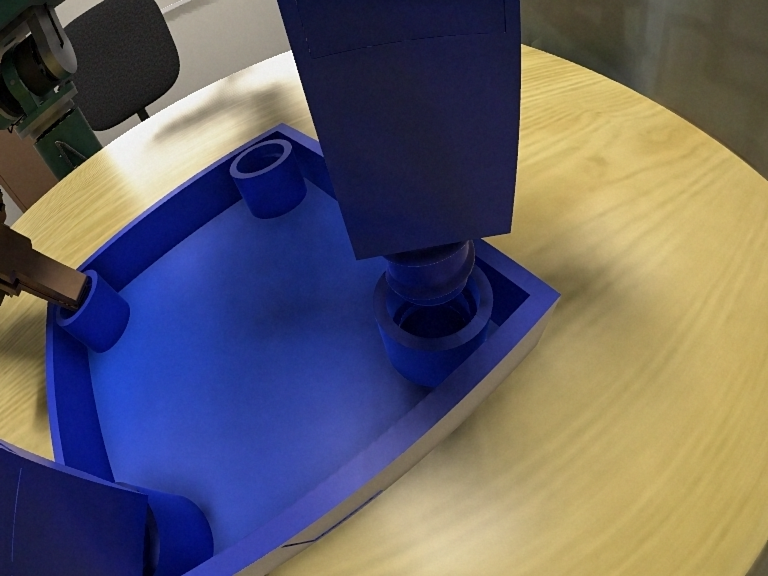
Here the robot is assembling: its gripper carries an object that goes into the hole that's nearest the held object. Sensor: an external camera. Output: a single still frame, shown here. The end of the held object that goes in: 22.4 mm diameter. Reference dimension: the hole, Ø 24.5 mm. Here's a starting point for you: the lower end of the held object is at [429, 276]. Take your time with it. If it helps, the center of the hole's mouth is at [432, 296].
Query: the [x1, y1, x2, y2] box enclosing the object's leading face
[391, 249, 467, 307]
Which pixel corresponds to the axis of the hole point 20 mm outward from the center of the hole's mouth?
[429, 243]
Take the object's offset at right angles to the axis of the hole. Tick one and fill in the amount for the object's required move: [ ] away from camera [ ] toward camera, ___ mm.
Toward camera, 5.2 mm
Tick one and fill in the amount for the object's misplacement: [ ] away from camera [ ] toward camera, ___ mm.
Away from camera, 5.2 mm
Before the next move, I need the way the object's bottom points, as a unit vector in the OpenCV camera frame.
[0.16, 0.63, 0.76]
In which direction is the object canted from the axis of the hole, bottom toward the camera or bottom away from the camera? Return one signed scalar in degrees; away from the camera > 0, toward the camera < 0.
-4
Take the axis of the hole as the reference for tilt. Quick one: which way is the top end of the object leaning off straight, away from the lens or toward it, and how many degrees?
Away from the lens, 4°
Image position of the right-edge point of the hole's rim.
[479, 293]
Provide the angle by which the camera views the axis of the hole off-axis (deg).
34°
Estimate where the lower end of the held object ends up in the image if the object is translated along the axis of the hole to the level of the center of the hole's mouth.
[429, 280]
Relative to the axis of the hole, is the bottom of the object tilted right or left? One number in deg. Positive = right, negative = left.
1
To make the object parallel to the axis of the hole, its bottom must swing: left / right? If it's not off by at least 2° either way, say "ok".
ok
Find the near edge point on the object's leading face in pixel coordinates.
[430, 307]
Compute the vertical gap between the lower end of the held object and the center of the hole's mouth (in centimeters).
0.17 cm
